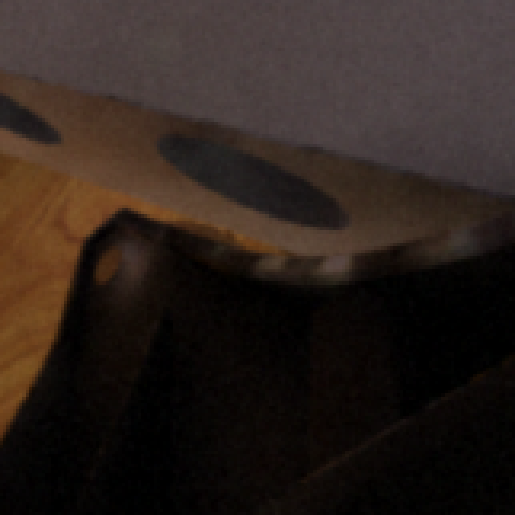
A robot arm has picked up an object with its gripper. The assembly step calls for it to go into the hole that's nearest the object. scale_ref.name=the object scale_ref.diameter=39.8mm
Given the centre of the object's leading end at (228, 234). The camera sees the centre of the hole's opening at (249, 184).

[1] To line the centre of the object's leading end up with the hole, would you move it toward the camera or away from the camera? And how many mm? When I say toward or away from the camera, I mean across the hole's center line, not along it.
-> Hard to tell from this view: somewhere between 13.0 mm toward and 1.0 mm toward. I'd look again from closer, or from another side.

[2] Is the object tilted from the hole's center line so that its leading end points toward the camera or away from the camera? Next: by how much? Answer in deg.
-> toward, 4.2°

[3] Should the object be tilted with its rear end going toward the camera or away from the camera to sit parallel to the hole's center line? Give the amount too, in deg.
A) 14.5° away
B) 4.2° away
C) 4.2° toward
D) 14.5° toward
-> C
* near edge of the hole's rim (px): (259, 157)
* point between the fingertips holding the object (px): (206, 247)
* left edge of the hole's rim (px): (155, 144)
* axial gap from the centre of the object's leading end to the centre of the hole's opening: 9.8 mm
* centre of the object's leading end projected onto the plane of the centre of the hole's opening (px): (245, 187)
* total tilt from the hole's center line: 9.4°
